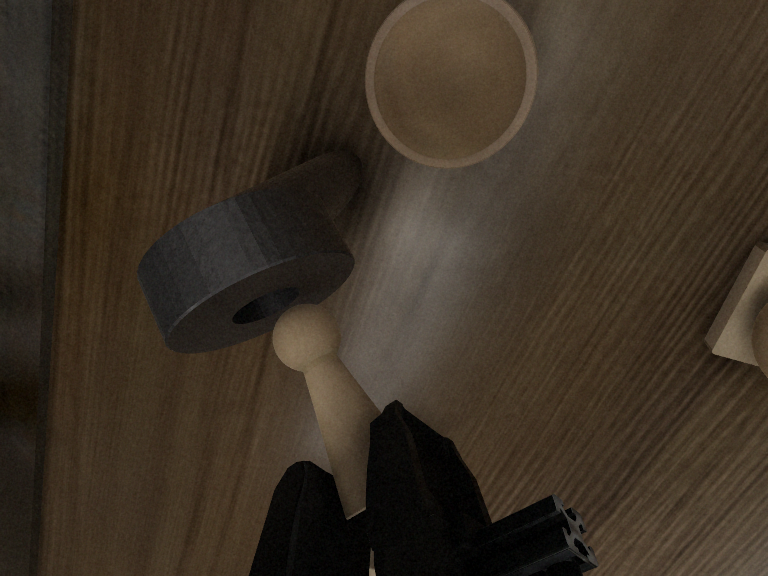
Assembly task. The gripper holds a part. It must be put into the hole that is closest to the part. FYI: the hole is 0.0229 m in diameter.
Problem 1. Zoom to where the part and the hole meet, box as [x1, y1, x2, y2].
[140, 160, 490, 510]
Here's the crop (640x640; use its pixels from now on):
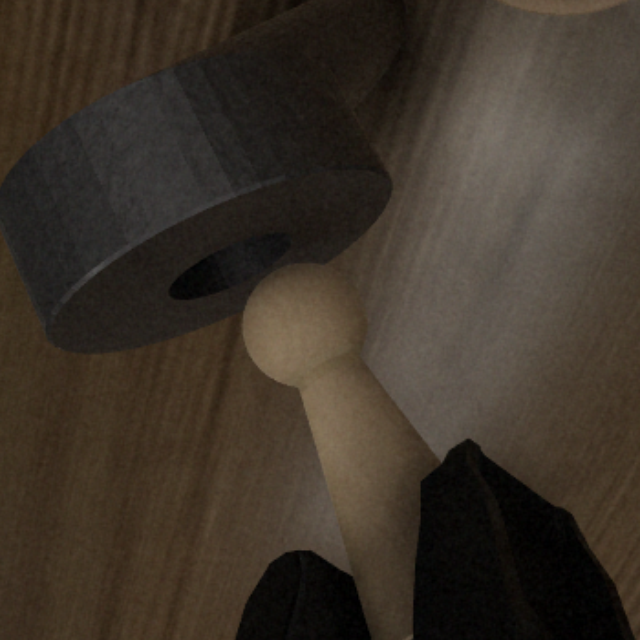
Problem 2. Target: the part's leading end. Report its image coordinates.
(279, 273)
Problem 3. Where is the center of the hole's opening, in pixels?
(231, 267)
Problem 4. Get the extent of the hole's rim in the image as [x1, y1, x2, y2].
[169, 233, 292, 300]
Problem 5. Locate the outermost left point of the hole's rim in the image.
(170, 296)
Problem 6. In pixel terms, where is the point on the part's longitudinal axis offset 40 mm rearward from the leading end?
(388, 488)
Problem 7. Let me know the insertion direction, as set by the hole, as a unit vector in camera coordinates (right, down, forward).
[-0.47, -0.85, 0.22]
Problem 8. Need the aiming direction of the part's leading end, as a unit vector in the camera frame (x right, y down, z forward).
[-0.48, -0.81, 0.33]
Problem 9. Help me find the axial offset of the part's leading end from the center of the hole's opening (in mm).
6 mm
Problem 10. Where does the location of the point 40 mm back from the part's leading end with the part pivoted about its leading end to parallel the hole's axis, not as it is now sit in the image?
(388, 491)
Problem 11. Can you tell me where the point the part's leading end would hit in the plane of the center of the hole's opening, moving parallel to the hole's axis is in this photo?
(263, 241)
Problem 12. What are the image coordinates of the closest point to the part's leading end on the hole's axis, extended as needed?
(247, 298)
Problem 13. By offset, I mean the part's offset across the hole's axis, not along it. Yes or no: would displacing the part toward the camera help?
No
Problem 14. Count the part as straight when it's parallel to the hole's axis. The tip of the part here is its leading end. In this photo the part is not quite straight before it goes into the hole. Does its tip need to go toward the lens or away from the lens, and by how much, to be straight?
Toward the lens, 7°
